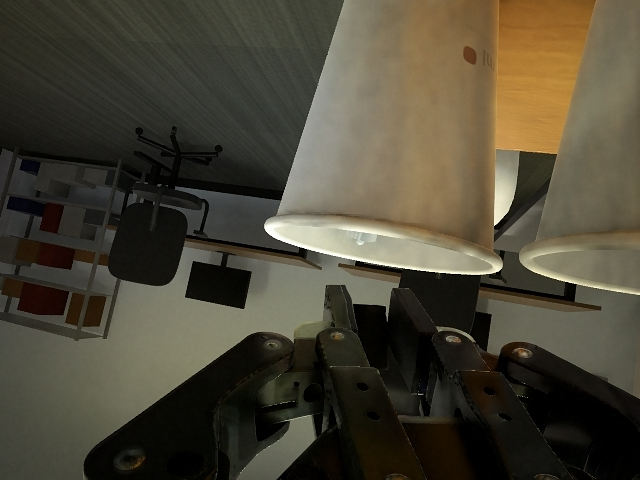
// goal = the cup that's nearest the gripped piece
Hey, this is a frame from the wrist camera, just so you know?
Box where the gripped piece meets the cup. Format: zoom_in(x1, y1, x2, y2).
zoom_in(260, 110, 630, 480)
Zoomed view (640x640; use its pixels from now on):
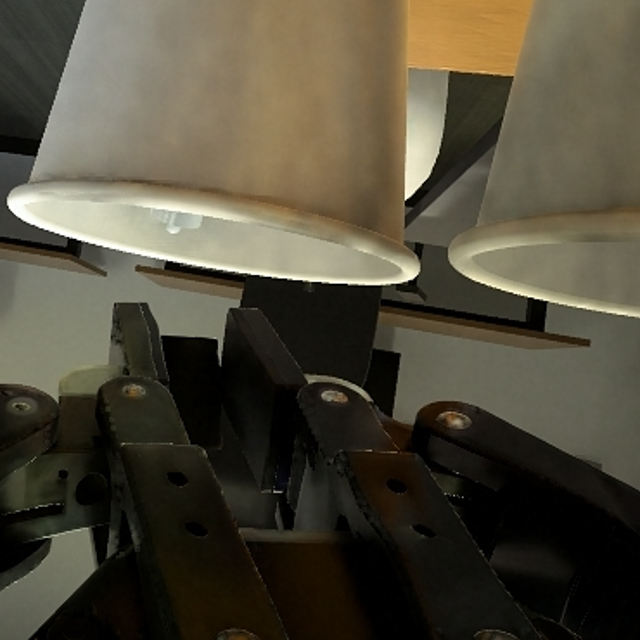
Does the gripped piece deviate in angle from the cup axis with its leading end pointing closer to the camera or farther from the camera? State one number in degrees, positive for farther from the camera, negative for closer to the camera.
1
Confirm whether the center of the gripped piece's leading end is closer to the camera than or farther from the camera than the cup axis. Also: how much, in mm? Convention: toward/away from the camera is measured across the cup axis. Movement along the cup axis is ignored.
Unclear from this view: probably between 3.0 mm closer and 11.0 mm farther. I'd look again from closer, or from another side.
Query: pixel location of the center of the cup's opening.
(205, 246)
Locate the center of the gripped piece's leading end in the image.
(182, 336)
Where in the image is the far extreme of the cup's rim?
(201, 265)
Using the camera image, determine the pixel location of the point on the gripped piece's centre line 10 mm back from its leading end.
(180, 382)
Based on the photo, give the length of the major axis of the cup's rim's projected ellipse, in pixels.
387
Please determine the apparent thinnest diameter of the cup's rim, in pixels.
49
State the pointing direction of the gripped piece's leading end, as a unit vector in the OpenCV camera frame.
[0.05, -0.99, 0.16]
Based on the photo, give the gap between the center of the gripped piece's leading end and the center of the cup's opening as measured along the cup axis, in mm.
20.3
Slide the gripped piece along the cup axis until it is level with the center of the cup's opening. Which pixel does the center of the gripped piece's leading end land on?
(197, 247)
